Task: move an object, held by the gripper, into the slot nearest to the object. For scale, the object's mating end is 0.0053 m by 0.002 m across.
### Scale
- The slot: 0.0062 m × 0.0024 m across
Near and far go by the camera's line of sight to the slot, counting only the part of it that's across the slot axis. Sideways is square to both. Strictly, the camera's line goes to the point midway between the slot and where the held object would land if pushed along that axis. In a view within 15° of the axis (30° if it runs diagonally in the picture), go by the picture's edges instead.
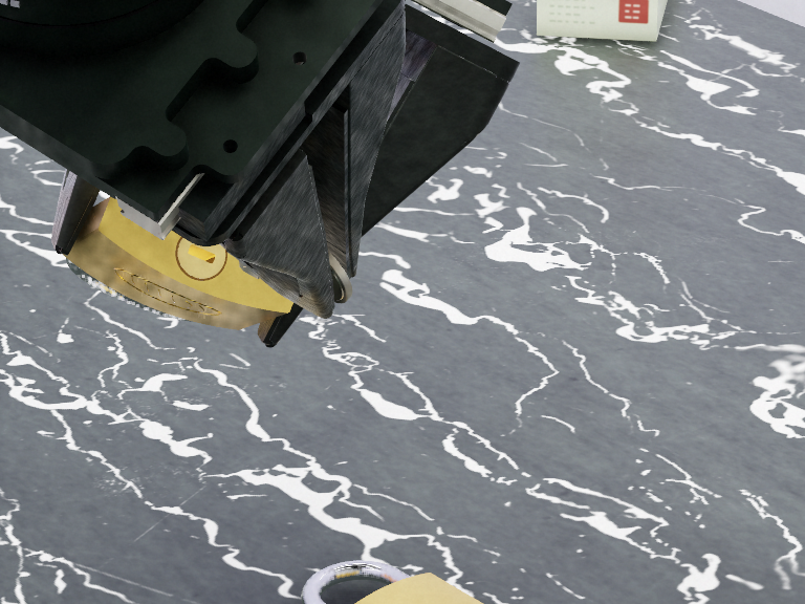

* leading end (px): (243,265)
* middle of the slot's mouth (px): (201,254)
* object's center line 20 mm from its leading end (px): (285,264)
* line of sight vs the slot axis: 18°
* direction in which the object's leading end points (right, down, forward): [-0.48, 0.00, 0.88]
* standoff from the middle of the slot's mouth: 31.6 mm
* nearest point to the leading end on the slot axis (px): (243,235)
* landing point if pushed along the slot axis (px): (201,282)

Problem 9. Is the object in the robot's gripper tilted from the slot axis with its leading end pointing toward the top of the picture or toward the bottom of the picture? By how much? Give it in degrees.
up, 8°

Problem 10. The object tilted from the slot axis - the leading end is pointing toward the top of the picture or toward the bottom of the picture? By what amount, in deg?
up, 8°

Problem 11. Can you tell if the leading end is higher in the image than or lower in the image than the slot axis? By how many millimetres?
lower, 5.8 mm

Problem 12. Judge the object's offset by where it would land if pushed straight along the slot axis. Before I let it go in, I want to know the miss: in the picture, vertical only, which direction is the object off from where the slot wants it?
Down

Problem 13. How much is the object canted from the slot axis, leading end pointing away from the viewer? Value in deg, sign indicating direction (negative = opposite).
-5

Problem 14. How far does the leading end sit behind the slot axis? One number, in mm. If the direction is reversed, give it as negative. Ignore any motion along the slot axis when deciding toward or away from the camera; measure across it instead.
-2.6

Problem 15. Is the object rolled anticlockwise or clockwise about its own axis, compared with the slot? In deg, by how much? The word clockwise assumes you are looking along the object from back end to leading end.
clockwise, 23°

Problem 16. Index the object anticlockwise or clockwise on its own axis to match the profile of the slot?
anticlockwise
